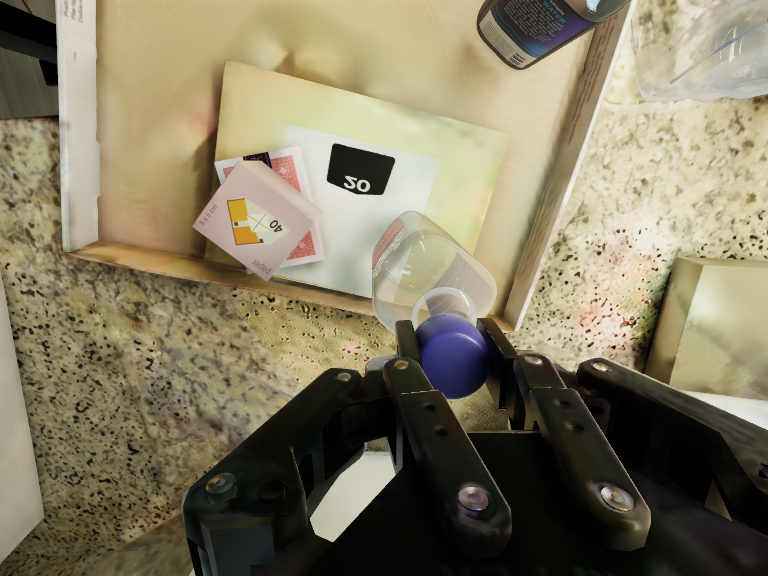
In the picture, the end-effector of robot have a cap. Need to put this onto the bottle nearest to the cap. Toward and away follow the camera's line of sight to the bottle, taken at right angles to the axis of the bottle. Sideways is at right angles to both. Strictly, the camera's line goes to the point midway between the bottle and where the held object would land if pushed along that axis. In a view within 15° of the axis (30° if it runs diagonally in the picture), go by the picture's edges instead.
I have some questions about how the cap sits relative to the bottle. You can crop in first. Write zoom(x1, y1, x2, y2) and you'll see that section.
zoom(360, 270, 500, 410)
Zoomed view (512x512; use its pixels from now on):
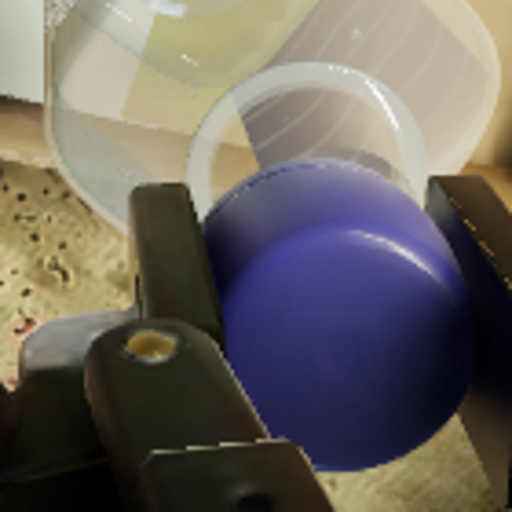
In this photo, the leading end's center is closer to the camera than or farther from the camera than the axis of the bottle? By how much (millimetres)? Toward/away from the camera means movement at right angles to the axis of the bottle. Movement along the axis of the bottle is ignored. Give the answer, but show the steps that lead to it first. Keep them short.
Leading end at [308, 271], bottle at [331, 233]
Gap along the axis ≈ 11.2 mm
Pushed straight on, it lands at [293, 231]
Its miss has a component of 16.5 px closer to the camera
Scale that way ≈ 7.24 px/mm
Offset = 16.5 / 7.24 = 2.3 mm
Answer: 2.3 mm closer
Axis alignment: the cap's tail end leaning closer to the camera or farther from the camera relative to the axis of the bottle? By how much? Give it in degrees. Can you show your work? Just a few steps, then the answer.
If it were straight, the cap would be seen about 28° from end-on
It's seen about 26° from end-on
Its tail end leans 28 - 26 = 2° closer to the camera, so its leading end points farther from the camera
Answer: 2° closer
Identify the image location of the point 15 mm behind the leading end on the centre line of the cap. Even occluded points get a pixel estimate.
[331, 328]
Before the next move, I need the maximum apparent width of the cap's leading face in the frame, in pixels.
249
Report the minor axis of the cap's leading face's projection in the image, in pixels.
226
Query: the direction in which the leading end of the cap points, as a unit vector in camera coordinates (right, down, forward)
[-0.01, -0.27, 0.96]
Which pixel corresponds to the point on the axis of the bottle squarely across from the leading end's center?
[349, 273]
